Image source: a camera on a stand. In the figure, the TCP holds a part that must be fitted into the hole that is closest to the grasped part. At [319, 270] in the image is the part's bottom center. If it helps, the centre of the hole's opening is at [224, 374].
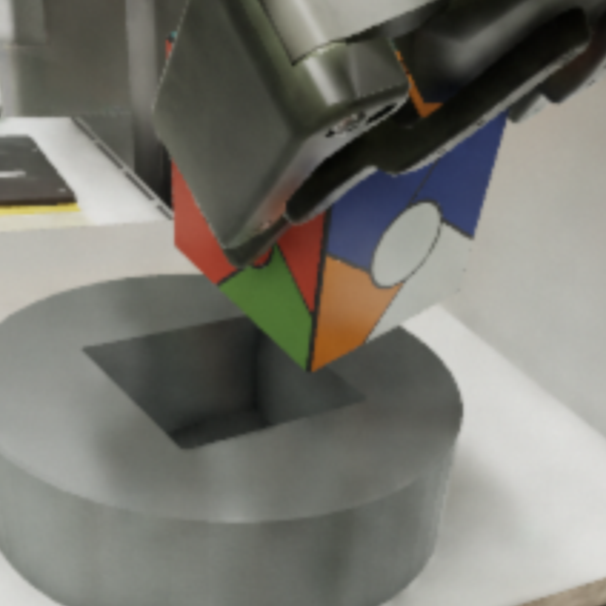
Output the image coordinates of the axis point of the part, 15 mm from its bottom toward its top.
[324, 225]
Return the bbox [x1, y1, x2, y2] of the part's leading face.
[172, 180, 460, 376]
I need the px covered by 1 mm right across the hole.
3.6
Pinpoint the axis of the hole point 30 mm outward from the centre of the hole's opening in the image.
[225, 269]
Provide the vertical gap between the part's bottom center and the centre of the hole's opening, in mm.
26 mm
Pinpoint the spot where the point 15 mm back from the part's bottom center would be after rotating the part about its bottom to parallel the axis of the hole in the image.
[323, 216]
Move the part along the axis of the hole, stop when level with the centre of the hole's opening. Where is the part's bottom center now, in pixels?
[312, 355]
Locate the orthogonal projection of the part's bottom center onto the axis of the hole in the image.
[225, 285]
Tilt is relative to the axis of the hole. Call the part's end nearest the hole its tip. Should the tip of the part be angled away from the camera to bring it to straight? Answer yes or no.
no
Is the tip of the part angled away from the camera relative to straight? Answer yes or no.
yes
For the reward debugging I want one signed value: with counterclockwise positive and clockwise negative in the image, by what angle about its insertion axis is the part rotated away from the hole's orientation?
8°
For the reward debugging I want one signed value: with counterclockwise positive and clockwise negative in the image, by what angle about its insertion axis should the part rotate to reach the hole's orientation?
-8°
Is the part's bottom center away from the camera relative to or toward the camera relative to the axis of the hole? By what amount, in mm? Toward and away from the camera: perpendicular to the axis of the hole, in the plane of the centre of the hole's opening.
away, 16 mm
